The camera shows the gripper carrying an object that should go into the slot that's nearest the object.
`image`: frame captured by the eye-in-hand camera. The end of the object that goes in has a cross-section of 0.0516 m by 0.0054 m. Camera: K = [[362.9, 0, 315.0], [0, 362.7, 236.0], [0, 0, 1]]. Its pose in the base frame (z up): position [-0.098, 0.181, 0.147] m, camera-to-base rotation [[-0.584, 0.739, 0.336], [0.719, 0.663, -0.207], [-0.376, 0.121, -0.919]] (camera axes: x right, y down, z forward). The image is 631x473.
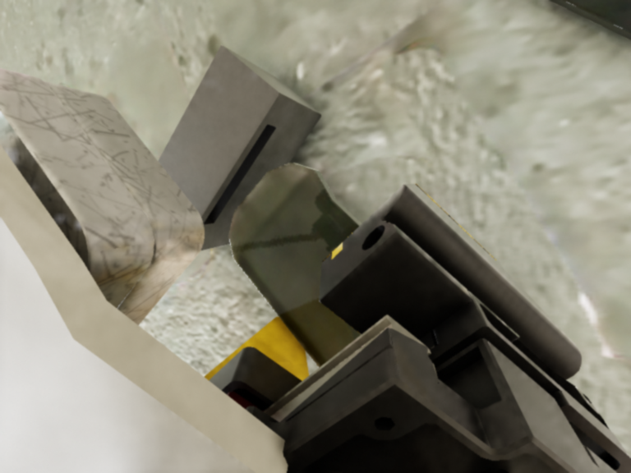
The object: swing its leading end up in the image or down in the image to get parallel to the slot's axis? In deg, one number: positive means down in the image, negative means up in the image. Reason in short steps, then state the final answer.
Leading end at x=252, y=192
30 mm back along its center line: x=294, y=241
If it were straight, that would be at x=299, y=236
The difference has a component of 6.7 px down in the image
At about 2.32 px/mm, that's 6.7 / 2.32 = 2.9 mm
Its rear end leans asin(2.9 / 30) = 6° that way, so its leading end points up in the image
=> 6

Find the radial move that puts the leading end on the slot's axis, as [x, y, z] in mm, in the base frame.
[-2.6, 0.0, 4.6]

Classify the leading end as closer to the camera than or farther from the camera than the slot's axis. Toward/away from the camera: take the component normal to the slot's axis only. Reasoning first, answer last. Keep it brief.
Leading end at x=252, y=192, slot at x=238, y=177
Gap along the axis ≈ 7.1 mm
Pushed straight in, it lands at x=241, y=182
Its miss has a component of 5.4 px farther from the camera
Scale that way ≈ 1.03 px/mm
Offset = 5.4 / 1.03 = 5.2 mm
=> farther

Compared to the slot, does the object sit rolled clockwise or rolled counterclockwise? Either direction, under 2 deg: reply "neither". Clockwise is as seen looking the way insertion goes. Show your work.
Across its leading end, its midline runs from x=233, y=215 to x=271, y=168
Matched to the slot, that would run from x=233, y=215 to x=272, y=168
So it's rolled about 1° counterclockwise
=> neither

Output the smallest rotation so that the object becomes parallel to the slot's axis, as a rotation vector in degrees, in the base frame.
[-2, 0, 5]
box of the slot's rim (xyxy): [202, 124, 276, 224]
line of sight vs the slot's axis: 63 deg
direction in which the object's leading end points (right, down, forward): [-0.65, -0.73, 0.20]
